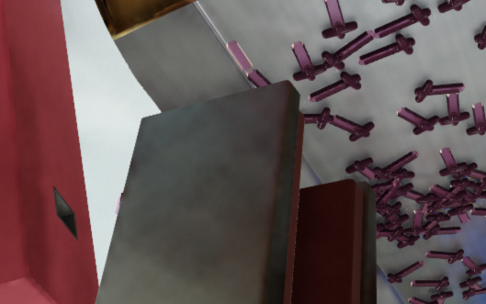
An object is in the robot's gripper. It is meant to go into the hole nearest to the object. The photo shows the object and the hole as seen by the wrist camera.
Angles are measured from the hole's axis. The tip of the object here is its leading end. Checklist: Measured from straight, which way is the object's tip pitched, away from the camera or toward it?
The tip is pitched 20.4° away from the camera.

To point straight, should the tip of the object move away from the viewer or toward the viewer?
toward

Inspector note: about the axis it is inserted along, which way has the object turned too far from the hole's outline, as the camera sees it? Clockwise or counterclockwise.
clockwise

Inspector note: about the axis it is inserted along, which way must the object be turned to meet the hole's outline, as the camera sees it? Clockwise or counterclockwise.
counterclockwise

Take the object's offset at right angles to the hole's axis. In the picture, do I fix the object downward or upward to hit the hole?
Fix it upward in the picture.

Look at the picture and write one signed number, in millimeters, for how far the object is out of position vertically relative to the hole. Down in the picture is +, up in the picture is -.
+2.1 mm

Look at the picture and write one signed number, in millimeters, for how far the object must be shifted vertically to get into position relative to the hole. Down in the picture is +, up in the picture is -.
-2.1 mm
